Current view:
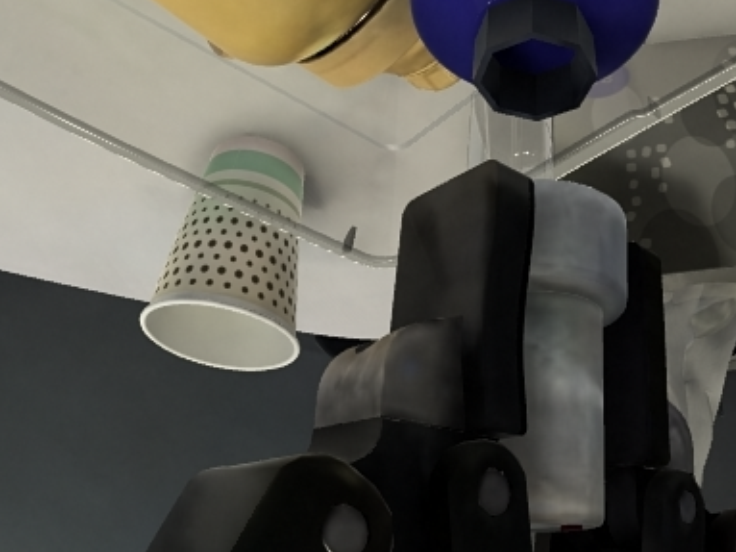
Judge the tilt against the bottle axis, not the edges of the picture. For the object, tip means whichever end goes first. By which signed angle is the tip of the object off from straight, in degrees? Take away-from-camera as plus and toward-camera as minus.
-4°
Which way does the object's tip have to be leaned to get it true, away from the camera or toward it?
Away
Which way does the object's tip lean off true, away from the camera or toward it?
Toward
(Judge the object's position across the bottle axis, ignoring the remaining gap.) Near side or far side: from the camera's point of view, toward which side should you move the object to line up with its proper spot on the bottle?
Near side
